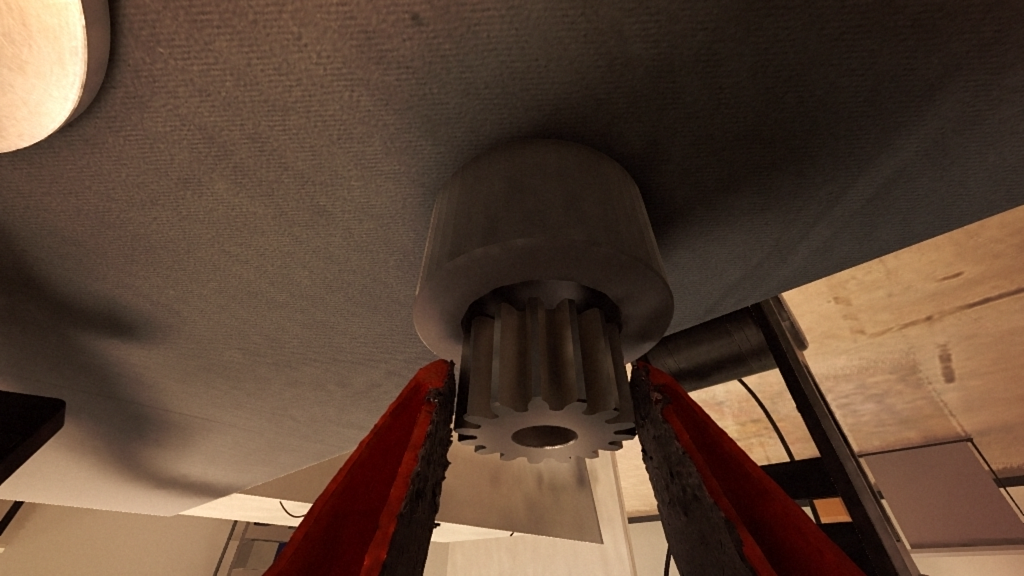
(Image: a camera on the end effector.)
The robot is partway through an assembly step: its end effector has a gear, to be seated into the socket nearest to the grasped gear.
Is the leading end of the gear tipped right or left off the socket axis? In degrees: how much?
Right, 0.1°

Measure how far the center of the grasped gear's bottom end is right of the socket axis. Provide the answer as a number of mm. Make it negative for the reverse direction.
-0.3

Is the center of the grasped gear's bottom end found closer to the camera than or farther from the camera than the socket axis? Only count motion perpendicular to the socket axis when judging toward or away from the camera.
Farther

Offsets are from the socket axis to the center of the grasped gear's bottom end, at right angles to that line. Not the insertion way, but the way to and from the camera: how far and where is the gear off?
3.4 mm too far from the camera

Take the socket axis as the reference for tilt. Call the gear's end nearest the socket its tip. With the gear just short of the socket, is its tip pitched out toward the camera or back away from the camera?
Back away from the camera

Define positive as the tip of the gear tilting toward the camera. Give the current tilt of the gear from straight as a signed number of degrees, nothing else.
-1.7
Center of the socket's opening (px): (541, 330)
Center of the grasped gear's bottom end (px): (540, 343)
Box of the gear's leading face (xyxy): [463, 295, 618, 378]
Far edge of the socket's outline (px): (542, 367)
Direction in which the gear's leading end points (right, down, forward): [0.01, -0.76, 0.64]
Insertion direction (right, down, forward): [0.01, -0.78, 0.62]
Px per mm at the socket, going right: 3.7
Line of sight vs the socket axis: 57.9°
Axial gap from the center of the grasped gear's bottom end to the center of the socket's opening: 2.0 mm
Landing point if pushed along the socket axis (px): (540, 337)
